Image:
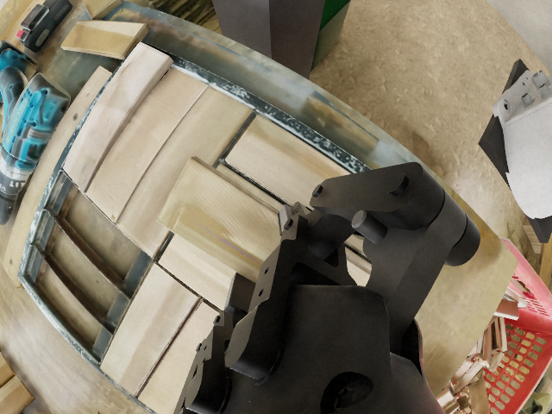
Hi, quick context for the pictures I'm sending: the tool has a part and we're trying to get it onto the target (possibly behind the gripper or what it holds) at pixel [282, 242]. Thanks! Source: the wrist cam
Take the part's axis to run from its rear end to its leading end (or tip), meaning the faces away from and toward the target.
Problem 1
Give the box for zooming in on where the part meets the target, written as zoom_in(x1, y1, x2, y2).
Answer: zoom_in(150, 114, 450, 414)
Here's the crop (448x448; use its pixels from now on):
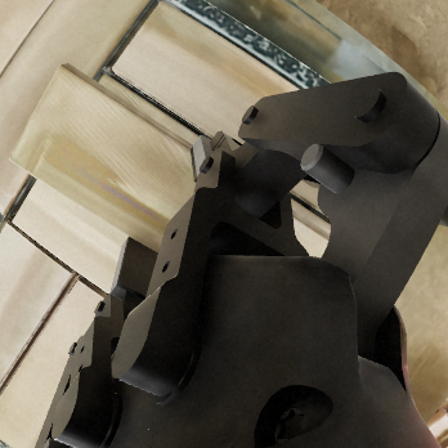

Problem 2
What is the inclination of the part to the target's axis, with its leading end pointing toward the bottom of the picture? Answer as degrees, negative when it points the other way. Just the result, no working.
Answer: -18

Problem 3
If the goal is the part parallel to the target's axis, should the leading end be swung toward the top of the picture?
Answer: no

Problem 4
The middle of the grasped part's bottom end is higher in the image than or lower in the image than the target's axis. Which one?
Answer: lower

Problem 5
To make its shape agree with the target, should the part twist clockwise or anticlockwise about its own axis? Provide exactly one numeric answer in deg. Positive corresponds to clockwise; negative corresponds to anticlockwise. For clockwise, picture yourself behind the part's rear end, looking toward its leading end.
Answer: 0

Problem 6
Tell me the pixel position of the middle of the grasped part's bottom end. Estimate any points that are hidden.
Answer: [190, 203]

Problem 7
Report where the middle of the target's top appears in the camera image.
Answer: [197, 192]

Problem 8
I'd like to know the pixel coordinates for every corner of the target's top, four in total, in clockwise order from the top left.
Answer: [104, 72], [339, 230], [287, 304], [53, 148]

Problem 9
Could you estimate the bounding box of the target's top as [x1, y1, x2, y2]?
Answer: [53, 72, 339, 304]

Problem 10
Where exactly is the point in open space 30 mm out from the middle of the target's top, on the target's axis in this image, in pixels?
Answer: [198, 198]

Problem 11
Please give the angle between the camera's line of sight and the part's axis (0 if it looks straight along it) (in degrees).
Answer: 24°

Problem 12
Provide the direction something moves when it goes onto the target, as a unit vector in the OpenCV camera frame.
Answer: [0.01, 0.06, 1.00]

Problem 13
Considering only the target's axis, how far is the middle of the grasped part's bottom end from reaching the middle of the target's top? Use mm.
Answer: Hard to tell from nearly end-on: about 21 to 40 mm. A side view would settle it.

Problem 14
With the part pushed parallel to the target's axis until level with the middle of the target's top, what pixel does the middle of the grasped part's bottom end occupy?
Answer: [190, 197]
